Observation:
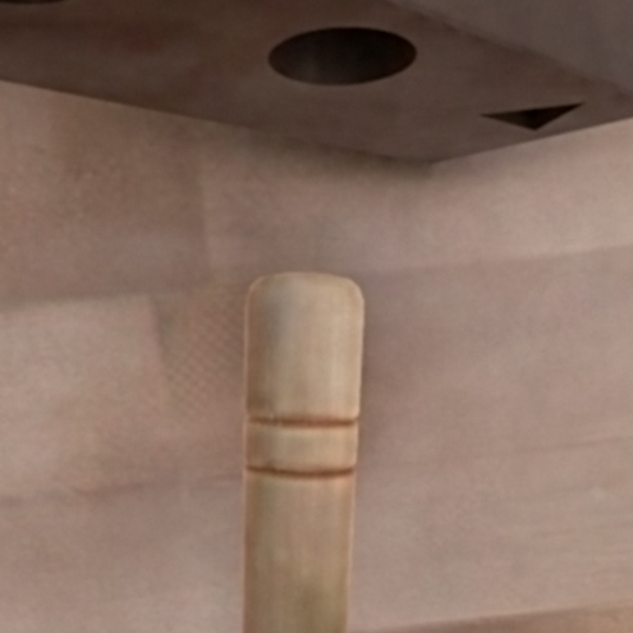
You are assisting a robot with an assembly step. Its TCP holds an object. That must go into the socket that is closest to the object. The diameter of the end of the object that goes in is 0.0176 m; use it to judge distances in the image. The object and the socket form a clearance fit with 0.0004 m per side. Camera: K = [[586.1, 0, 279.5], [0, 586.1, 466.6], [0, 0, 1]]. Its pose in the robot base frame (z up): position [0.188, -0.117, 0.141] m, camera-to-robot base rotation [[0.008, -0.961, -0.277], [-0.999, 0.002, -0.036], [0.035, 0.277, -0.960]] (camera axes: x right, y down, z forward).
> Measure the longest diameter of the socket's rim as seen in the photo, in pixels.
150 px
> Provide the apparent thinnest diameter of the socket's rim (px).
58 px
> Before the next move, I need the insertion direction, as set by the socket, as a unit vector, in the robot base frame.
[1.00, 0.00, 0.00]
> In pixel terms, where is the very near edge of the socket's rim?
(344, 26)
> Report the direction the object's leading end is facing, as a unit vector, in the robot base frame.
[1.00, -0.01, -0.09]
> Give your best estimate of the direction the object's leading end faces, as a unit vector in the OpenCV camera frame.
[0.02, -0.98, -0.19]
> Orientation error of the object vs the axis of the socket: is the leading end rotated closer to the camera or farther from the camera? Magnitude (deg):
Farther, 5°
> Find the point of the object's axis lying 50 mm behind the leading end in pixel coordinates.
(297, 600)
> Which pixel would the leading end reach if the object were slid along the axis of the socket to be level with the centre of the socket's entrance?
(308, 75)
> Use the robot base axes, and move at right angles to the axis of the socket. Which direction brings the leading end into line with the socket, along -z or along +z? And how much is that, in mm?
+z, 5 mm
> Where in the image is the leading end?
(304, 275)
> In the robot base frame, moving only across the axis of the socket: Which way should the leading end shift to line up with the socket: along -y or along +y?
-y
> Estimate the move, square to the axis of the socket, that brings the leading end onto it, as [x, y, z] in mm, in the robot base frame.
[0.0, -3.6, 5.4]
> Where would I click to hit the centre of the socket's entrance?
(341, 59)
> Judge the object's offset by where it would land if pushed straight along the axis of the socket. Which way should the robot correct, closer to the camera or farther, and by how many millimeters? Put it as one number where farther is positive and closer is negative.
-5 mm
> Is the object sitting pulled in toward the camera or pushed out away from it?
Pushed out away from the camera, 5 mm.
